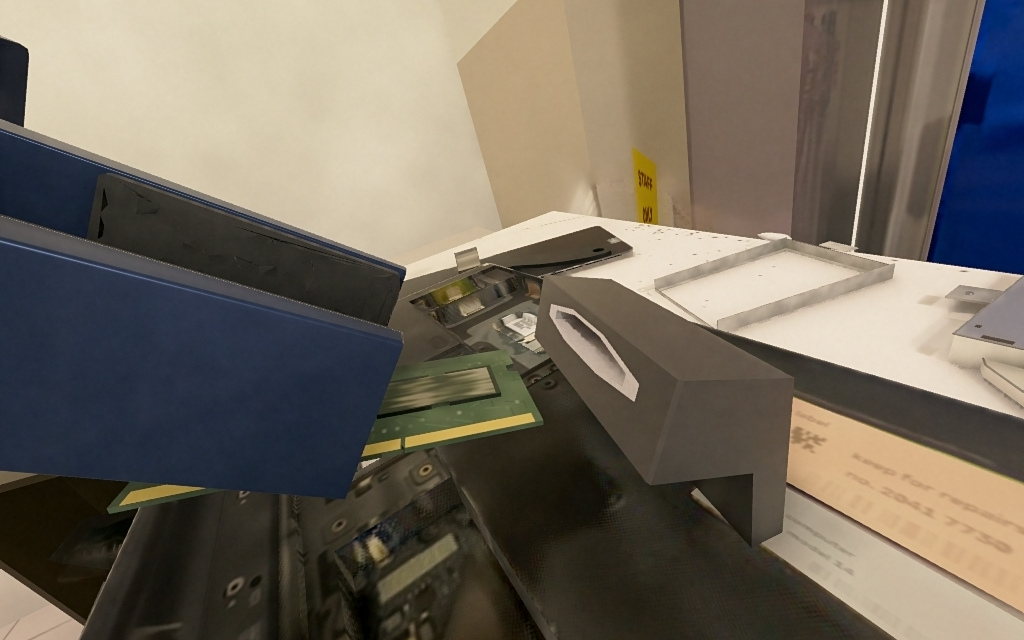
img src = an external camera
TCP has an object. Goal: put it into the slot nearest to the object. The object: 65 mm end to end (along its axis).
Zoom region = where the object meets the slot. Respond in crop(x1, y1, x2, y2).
crop(350, 150, 730, 530)
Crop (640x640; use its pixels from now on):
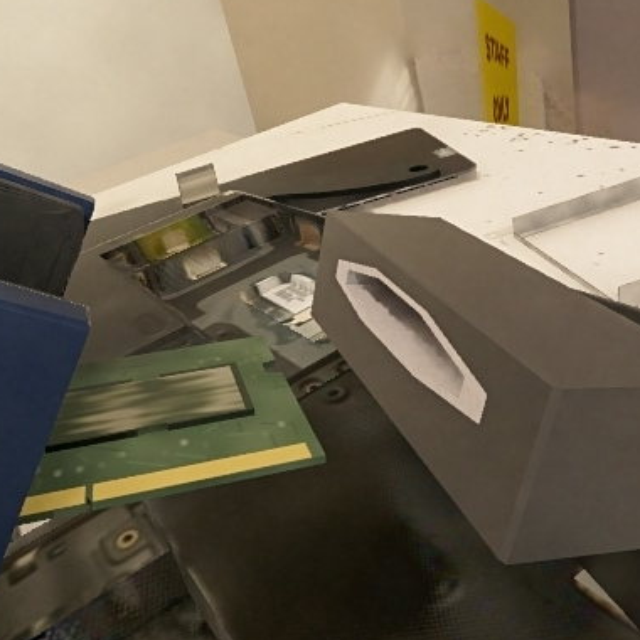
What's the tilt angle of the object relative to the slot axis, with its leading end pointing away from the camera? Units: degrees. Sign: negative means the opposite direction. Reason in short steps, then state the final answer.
If it were straight, the object would be seen about 72° from end-on
It's seen about 78° from end-on
Its tail end leans 78 - 72 = 6° away from the camera, so its leading end points towards the camera
Answer: -6
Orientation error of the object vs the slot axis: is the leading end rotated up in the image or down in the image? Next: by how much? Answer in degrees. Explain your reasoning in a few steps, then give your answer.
Leading end at (289, 389)
20 mm back along its center line: (127, 417)
If it were straight, that would be at (126, 392)
The difference has a component of 26.1 px down in the image
At about 8.58 px/mm, that's 26.1 / 8.58 = 3.0 mm
Its tail end leans asin(3.0 / 20) = 9° that way, so its leading end points up in the image
Answer: up, 9°
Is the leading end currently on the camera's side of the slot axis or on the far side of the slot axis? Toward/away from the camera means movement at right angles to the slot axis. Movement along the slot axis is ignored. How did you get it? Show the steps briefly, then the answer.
Leading end at (289, 389), slot at (394, 319)
Gap along the axis ≈ 12.7 mm
Pushed straight in, it lands at (380, 386)
Its miss has a component of 15.3 px away from the camera
Scale that way ≈ 3.55 px/mm
Offset = 15.3 / 3.55 = 4.3 mm
Answer: far side
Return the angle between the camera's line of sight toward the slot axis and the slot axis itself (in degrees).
63°
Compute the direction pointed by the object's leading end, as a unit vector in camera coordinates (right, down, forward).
[0.97, -0.14, 0.21]
